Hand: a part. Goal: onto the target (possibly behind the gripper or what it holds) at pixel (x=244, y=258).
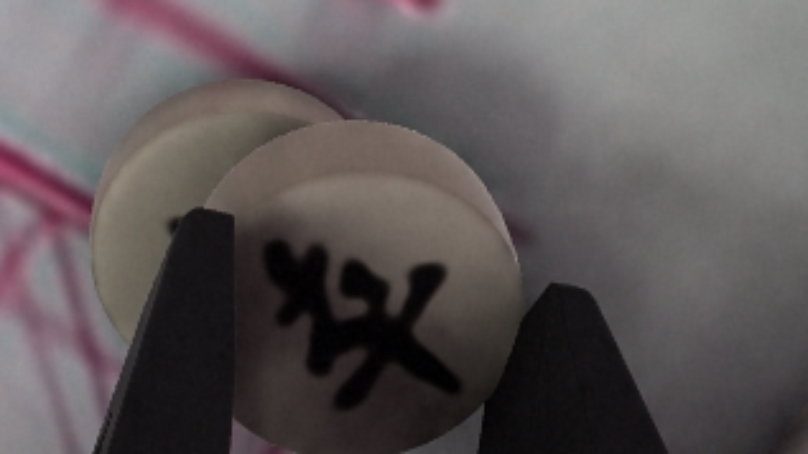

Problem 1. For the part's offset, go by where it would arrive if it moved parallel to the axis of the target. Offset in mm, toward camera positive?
1 mm
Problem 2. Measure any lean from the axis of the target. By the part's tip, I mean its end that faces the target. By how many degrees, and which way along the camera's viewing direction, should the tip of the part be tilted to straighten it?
7° away from the camera
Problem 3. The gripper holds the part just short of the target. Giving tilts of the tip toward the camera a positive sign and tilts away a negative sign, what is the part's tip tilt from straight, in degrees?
+7°
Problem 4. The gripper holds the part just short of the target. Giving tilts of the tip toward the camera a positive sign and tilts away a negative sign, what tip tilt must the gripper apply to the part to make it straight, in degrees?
-7°
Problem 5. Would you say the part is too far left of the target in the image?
No
